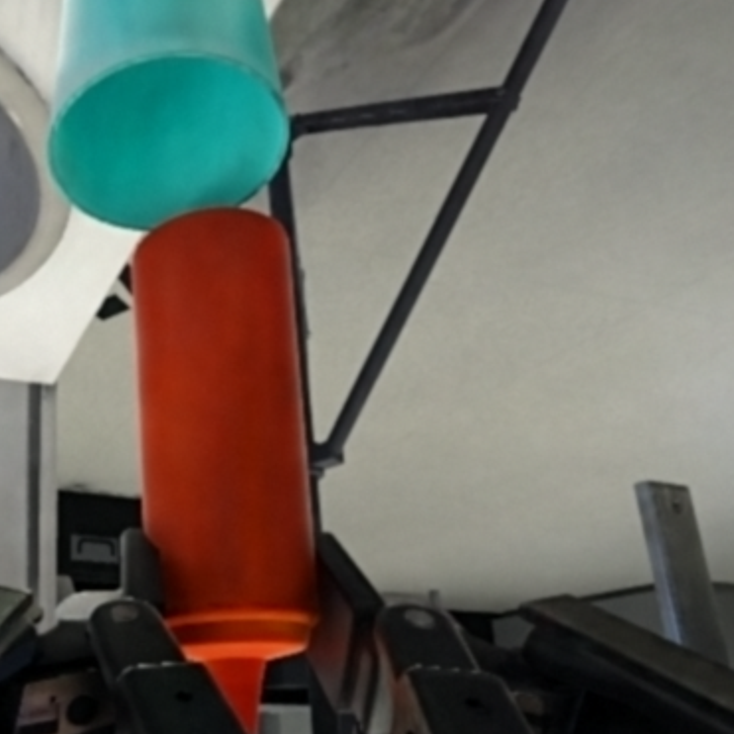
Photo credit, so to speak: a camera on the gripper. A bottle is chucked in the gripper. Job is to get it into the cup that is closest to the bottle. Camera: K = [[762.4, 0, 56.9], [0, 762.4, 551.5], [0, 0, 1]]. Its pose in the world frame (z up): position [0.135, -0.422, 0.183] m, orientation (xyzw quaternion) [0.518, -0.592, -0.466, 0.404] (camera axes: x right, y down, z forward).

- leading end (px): (208, 254)
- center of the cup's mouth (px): (165, 155)
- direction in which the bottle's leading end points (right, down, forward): [-0.01, -0.97, 0.23]
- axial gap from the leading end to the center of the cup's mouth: 6 mm
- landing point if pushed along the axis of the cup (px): (207, 230)
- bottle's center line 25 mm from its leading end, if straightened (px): (213, 352)
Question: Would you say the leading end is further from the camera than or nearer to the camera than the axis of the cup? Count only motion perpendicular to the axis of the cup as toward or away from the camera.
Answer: further
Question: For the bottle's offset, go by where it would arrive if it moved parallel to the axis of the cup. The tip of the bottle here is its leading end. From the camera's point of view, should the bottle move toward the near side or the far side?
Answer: Toward the near side.
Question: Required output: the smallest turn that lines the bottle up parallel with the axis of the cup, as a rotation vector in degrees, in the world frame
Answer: [-1, 1, 0]
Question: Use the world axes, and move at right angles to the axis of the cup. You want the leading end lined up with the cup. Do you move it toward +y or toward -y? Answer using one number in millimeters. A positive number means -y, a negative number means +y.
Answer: -10
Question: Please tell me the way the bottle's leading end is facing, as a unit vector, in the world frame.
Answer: [0.01, 0.01, -1.00]
